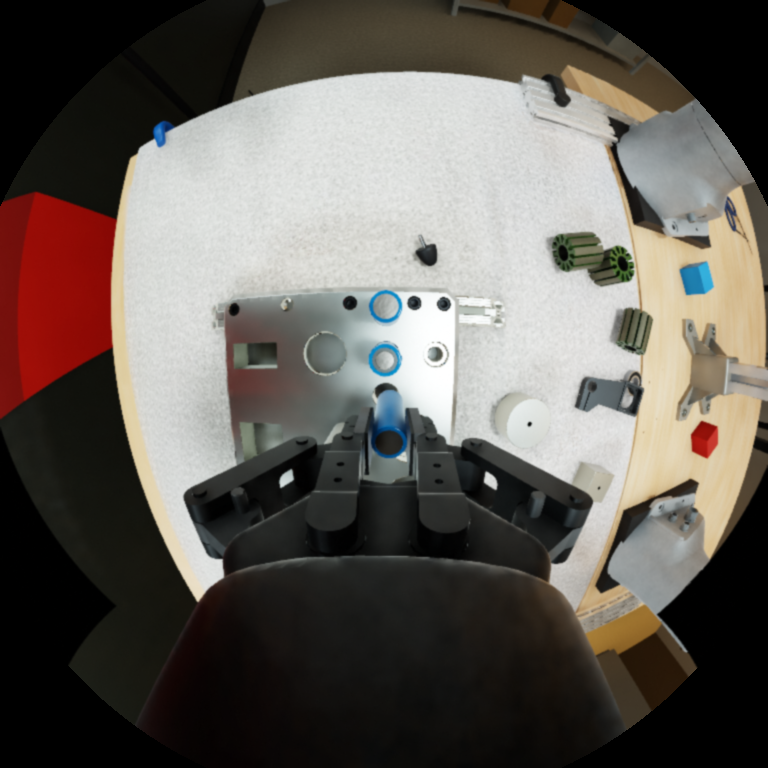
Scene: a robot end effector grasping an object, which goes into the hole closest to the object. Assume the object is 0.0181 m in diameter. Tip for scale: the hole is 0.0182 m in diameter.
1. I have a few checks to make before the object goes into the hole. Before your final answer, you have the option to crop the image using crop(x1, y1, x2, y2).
crop(350, 350, 450, 450)
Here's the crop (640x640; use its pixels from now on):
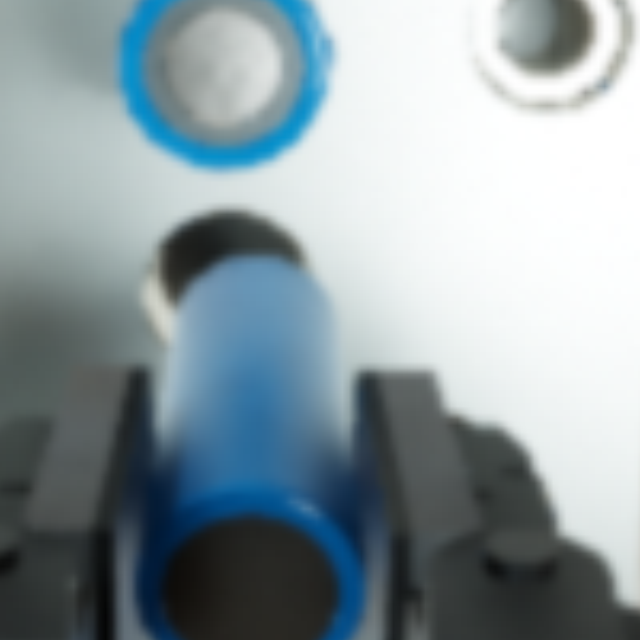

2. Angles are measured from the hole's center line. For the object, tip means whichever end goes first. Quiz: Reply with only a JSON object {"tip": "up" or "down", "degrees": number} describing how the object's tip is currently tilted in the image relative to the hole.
{"tip": "up", "degrees": 5.9}

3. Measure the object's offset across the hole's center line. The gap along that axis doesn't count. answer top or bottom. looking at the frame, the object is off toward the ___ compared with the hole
bottom

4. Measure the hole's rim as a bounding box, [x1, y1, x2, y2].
[148, 214, 311, 374]

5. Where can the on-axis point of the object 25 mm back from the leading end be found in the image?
[254, 415]

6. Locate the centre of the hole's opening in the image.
[230, 294]

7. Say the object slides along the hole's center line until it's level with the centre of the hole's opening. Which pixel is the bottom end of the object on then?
[256, 319]

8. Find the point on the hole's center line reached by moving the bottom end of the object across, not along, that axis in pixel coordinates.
[229, 307]

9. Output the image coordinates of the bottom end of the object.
[256, 332]

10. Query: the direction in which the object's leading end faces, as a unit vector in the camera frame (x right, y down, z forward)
[0.03, -0.26, 0.96]

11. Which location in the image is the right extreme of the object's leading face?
[339, 333]

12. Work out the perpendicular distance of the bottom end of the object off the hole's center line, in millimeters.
4.0 mm
